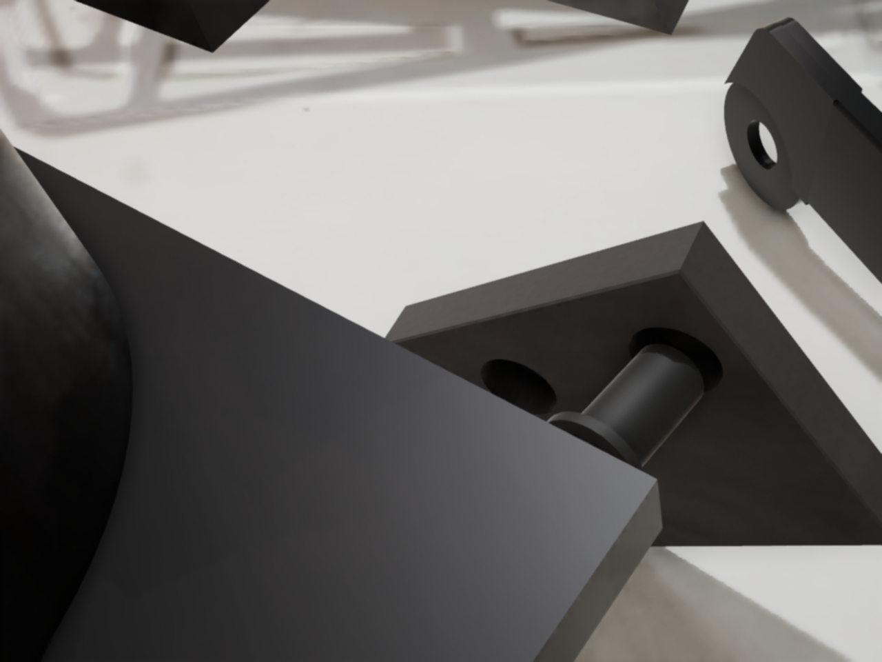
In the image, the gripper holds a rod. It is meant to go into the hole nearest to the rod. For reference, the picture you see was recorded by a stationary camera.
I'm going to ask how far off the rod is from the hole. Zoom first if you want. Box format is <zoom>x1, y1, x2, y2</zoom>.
<zoom>600, 310, 800, 510</zoom>
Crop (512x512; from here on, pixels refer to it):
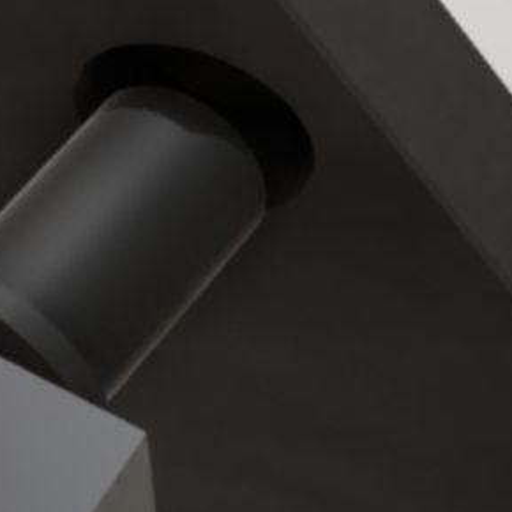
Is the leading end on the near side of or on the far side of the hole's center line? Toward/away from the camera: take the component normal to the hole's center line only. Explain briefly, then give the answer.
Leading end at (179, 165), hole at (192, 129)
Gap along the axis ≈ 4.2 mm
Pushed straight in, it lands at (198, 124)
Its miss has a component of 7.0 px to the near side
Scale that way ≈ 7.65 px/mm
Offset = 7.0 / 7.65 = 0.9 mm
Answer: Near side
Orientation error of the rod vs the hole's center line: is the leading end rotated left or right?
Right
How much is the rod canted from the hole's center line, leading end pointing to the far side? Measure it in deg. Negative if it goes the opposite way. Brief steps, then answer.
If it were straight, the rod would be seen about 55° from end-on
It's seen about 49° from end-on
Its back end leans 55 - 49 = 6° to the near side, so its leading end points to the far side
Answer: 6
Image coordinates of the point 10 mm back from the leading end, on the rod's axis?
(109, 243)
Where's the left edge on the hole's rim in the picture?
(76, 78)
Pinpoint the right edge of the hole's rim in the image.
(310, 181)
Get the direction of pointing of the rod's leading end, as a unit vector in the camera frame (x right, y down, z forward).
[0.63, -0.54, 0.56]
